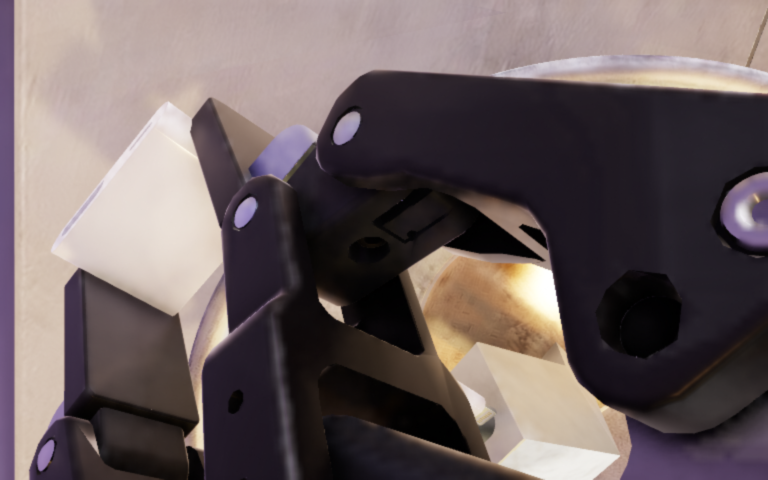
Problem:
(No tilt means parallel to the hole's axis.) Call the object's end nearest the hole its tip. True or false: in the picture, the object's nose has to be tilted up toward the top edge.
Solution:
True
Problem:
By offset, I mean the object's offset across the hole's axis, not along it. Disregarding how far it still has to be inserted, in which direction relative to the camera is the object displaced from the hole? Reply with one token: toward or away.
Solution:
toward
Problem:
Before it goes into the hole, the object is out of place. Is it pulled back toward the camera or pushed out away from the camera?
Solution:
Pulled back
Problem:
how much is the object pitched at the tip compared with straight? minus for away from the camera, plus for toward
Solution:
-3°
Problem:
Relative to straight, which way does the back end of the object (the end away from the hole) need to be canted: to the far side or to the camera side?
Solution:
Far side
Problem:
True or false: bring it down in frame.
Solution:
True
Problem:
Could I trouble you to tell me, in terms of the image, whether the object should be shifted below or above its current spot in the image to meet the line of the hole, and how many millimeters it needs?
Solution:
Below, 3 mm
